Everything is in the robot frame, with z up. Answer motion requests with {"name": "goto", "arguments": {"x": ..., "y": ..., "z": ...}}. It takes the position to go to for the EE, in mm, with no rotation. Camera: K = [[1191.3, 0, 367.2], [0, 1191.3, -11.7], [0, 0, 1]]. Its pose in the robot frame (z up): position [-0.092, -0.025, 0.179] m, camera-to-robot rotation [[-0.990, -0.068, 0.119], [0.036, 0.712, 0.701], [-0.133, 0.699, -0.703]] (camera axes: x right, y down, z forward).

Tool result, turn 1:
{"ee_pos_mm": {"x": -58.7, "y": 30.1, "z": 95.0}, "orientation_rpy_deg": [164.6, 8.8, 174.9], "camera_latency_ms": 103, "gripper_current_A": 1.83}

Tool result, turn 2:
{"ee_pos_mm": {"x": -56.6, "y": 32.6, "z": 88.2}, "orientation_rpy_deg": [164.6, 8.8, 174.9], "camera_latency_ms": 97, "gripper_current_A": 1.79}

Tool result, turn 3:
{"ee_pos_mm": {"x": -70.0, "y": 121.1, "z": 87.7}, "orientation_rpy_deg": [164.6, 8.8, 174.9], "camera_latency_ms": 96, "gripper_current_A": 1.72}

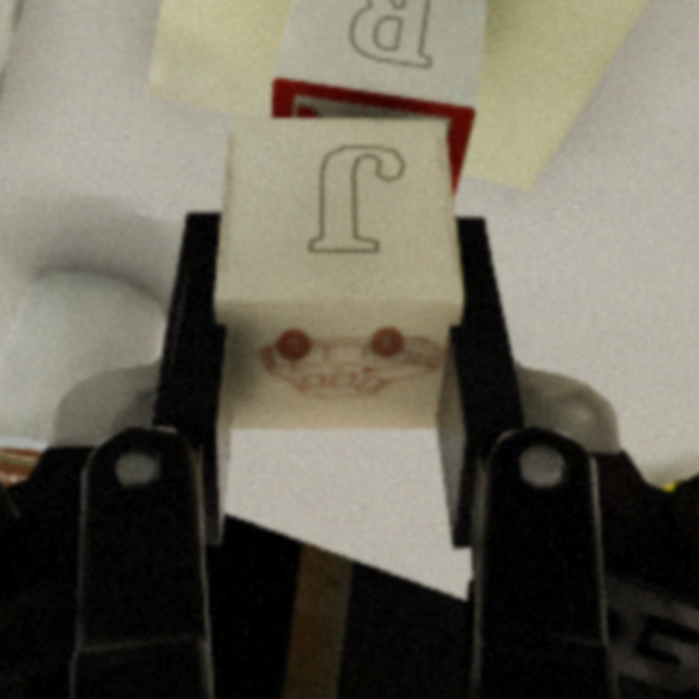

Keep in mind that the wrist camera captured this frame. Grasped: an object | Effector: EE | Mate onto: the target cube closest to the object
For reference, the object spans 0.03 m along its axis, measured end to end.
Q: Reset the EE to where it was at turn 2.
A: {"name": "goto", "arguments": {"x": -56.6, "y": 32.6, "z": 88.2}}
